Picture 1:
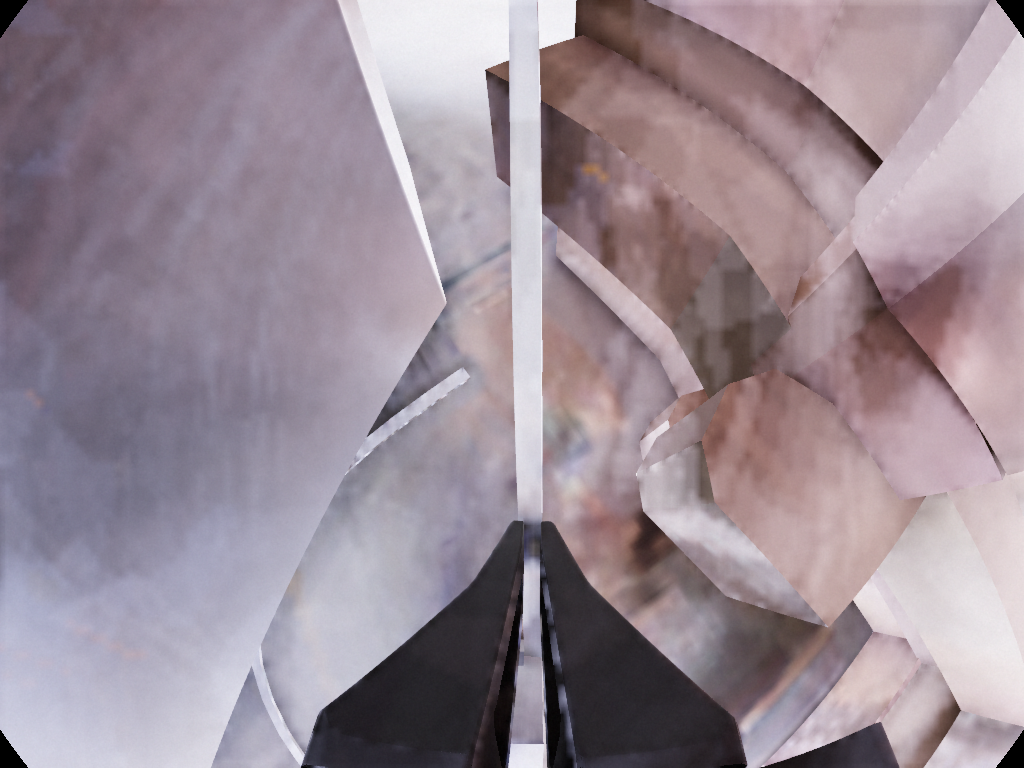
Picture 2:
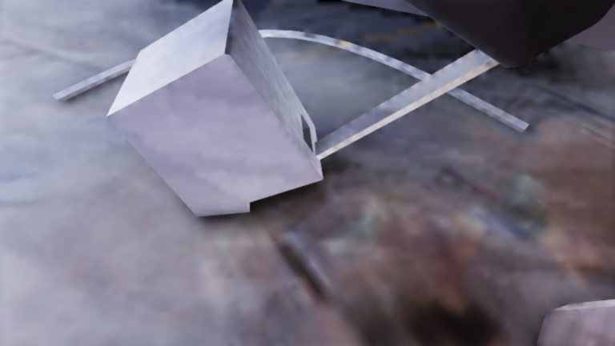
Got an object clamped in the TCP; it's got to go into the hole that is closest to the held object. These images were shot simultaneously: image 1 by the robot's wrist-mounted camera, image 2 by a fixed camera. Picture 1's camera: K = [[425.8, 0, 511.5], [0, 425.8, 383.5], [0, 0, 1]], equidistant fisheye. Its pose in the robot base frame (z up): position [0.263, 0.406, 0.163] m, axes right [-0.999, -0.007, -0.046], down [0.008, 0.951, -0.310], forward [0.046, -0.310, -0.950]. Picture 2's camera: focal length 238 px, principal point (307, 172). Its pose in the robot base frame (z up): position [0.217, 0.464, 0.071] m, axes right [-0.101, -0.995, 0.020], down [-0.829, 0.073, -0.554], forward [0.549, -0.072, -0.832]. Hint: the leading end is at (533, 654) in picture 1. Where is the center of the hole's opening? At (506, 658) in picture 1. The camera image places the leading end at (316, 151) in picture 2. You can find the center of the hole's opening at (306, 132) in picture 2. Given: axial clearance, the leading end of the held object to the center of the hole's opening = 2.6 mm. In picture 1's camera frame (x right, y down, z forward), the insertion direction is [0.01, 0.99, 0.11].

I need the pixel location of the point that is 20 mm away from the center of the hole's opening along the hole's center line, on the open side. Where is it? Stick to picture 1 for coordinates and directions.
(505, 615)
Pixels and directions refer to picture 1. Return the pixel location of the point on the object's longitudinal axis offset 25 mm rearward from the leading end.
(533, 611)
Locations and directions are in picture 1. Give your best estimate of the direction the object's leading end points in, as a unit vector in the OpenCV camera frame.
[0.03, 0.94, 0.34]
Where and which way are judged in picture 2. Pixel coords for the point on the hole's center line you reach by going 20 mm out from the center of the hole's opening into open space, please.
(366, 110)
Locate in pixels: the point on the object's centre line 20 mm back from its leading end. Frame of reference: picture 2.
(378, 117)
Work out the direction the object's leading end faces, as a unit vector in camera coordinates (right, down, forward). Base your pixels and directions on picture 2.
[-0.80, 0.40, 0.45]
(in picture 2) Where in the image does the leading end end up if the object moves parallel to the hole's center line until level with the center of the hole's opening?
(309, 153)
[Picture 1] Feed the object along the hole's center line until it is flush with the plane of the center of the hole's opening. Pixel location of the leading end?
(533, 659)
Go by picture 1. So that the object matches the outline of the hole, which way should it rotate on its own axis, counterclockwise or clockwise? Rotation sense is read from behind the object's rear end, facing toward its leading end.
counterclockwise
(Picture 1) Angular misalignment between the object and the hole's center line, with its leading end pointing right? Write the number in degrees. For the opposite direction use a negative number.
+1
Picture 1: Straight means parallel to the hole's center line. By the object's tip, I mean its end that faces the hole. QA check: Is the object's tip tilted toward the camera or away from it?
The tip is tilted 13° away from the camera.
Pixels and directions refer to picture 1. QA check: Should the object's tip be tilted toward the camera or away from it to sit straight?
The tip should be tilted 13° toward the camera.
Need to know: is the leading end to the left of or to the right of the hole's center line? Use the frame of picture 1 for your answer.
right
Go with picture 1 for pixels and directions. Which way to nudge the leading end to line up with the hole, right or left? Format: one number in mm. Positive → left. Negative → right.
+9.2
